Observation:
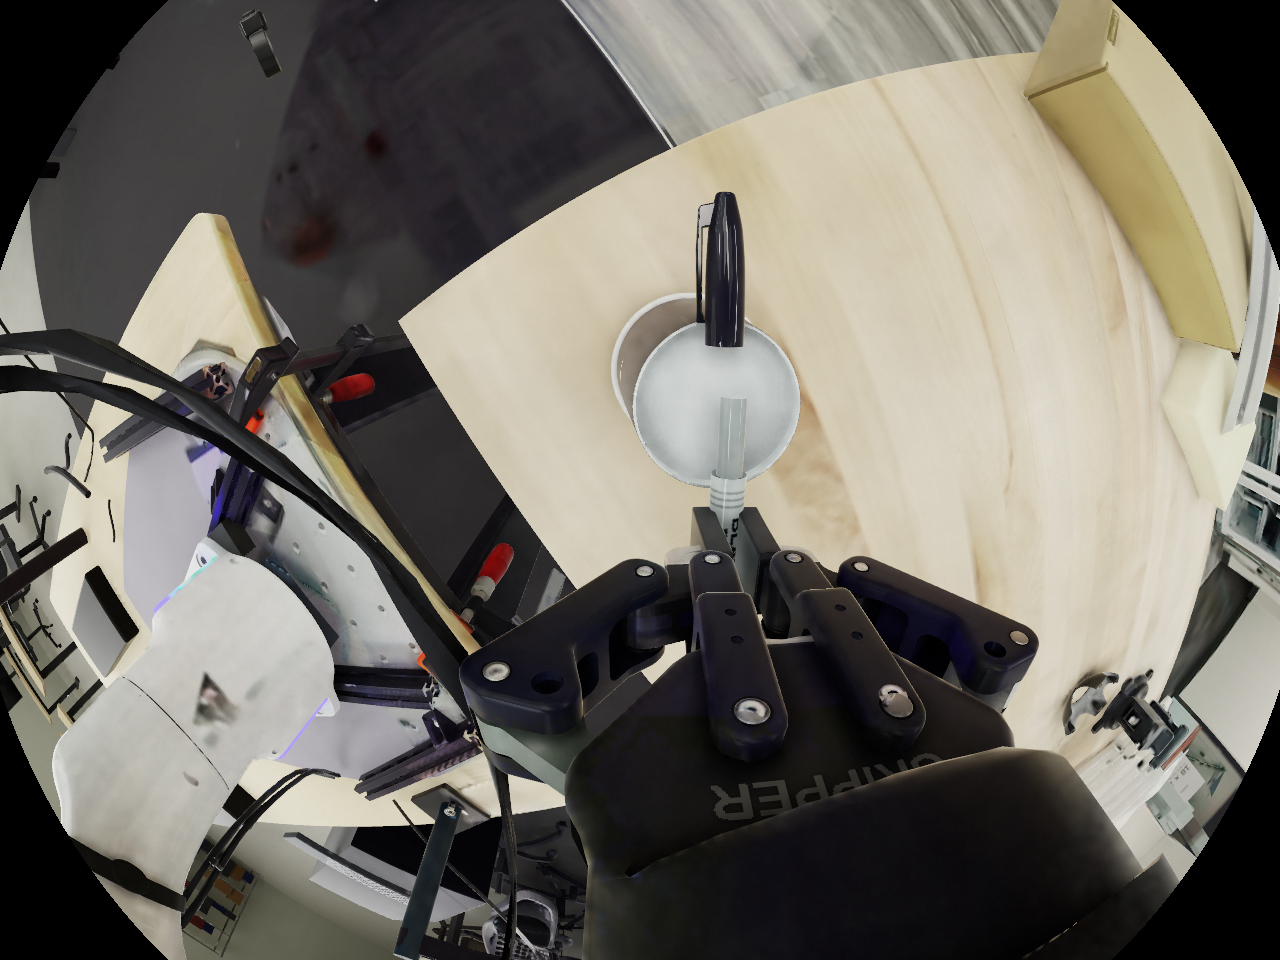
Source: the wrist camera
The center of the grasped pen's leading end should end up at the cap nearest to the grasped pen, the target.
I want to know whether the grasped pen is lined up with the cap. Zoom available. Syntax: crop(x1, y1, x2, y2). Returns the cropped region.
crop(620, 310, 820, 510)
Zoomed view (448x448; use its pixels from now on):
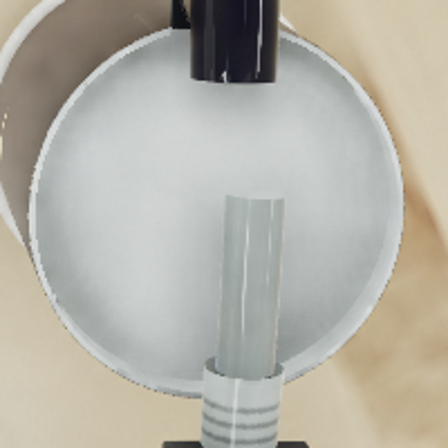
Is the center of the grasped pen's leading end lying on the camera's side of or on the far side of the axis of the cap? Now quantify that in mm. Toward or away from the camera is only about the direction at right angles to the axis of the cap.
Can't tell exactly from this view: probably between 16 mm to the camera's side and 2 mm to the far side. I'd look again from closer, or from another side.
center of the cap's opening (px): [233, 80]
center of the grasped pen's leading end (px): [255, 194]
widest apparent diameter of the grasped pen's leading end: 61 px
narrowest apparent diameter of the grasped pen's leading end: 9 px
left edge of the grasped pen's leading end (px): [224, 192]
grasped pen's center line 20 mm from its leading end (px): [247, 325]
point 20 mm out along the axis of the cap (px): [228, 214]
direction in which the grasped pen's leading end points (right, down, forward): [0.01, -0.94, -0.33]
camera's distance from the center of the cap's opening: 15.4 cm
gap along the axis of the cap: 16 mm
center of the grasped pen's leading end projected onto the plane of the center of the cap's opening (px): [259, 83]
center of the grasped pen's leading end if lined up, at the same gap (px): [229, 189]
